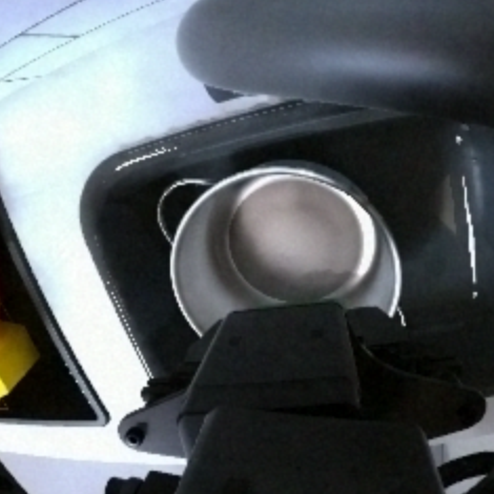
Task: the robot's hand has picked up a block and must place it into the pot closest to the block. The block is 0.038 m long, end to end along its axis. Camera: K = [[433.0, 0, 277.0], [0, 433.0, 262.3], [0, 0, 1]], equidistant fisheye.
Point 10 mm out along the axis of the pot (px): (280, 293)
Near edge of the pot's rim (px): (302, 175)
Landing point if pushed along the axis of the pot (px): (309, 291)
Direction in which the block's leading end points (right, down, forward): [0.09, -0.07, 0.99]
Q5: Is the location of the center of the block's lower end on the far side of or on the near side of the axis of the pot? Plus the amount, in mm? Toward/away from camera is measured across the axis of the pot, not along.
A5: Far side, 1 mm
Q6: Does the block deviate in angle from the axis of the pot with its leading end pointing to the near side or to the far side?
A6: Far side
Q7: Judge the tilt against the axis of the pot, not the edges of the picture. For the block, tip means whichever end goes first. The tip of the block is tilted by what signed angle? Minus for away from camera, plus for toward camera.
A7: -21°
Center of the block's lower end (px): (303, 330)
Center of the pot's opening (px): (282, 284)
